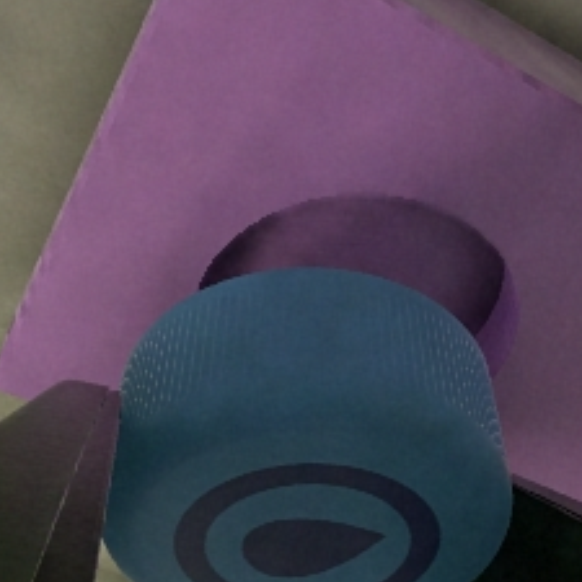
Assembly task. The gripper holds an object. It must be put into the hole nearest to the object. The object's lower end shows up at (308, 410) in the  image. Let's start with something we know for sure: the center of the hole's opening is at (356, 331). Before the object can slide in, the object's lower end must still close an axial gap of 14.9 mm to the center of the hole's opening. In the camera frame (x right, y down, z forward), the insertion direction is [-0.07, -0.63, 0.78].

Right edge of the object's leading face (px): (489, 401)
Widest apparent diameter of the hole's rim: 329 px
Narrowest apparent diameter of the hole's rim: 245 px
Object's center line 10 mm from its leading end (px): (308, 503)
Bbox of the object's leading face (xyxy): [120, 267, 490, 517]
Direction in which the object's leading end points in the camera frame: [-0.06, -0.64, 0.76]
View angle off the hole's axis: 42°
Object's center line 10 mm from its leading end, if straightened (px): (309, 501)
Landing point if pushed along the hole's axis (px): (307, 303)
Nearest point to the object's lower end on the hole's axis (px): (365, 438)
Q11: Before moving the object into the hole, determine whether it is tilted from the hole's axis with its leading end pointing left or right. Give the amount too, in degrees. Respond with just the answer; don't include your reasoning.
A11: 0°
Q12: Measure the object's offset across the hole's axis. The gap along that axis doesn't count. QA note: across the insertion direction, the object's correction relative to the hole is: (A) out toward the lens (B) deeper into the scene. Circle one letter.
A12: B
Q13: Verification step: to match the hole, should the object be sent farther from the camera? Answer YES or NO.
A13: YES
